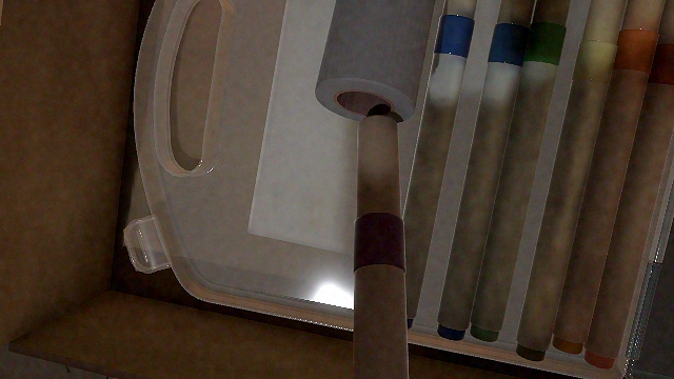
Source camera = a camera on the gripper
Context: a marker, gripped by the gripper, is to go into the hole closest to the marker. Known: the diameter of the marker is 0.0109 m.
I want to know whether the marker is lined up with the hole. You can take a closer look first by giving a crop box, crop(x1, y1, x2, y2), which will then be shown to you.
crop(270, 50, 530, 310)
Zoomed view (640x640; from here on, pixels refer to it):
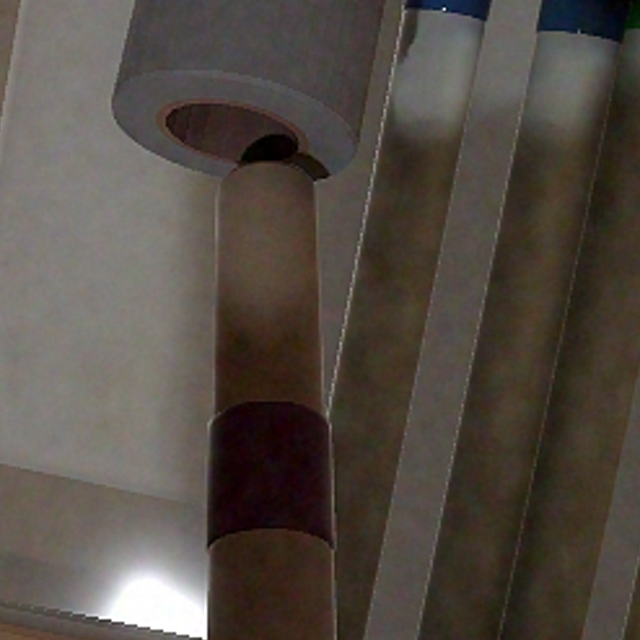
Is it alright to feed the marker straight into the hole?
Not yet. Swing the marker's back end 10° left and 16° away from the camera, pivoting on its leading end. Shift the marker 4.3 mm left and 1.7 mm toward the camera. Then slide it straight in.
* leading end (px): (266, 186)
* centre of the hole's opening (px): (232, 134)
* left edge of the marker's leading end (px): (216, 183)
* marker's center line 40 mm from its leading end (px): (270, 574)
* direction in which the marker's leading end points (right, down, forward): [0.03, -0.87, 0.50]
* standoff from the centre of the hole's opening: 4.0 mm
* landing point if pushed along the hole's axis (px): (273, 149)
